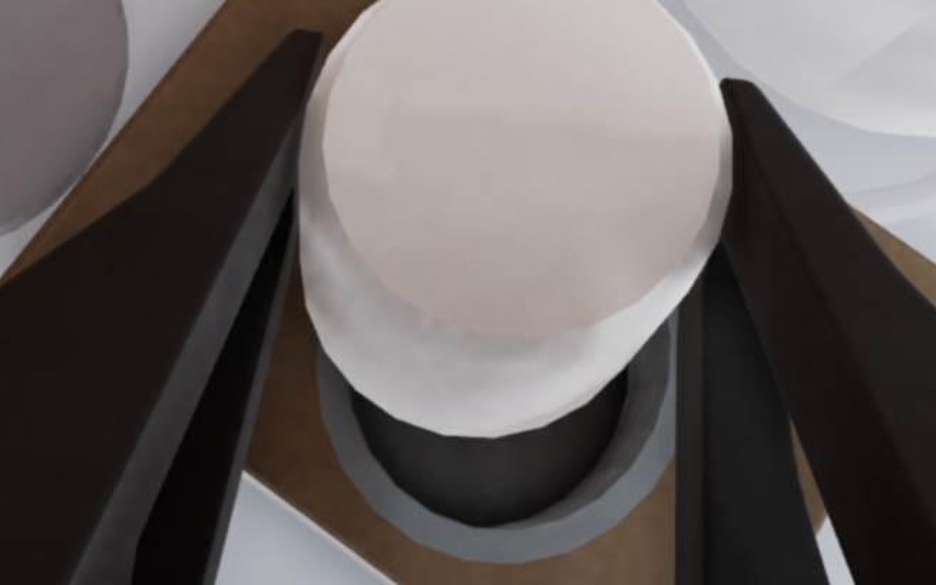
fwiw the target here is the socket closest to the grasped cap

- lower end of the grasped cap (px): (483, 245)
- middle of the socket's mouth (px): (510, 349)
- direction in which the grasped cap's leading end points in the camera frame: [-0.06, 0.44, 0.90]

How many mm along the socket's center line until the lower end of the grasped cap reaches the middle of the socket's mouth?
Unclear when looking along the axis: probably 11 to 28 mm. A side view would settle it.
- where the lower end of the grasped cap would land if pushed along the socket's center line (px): (452, 277)
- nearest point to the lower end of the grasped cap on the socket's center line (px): (550, 327)

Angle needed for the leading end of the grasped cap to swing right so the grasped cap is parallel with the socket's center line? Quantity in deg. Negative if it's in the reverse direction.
-4

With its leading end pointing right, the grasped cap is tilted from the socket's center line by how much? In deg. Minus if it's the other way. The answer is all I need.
+4

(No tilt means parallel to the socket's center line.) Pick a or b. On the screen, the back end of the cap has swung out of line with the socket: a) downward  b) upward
b

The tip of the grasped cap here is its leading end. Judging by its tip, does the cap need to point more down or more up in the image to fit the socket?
up

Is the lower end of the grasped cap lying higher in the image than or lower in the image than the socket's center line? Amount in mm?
7.9 mm higher

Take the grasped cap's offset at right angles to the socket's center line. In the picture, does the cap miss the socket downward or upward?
It misses upward in the picture.
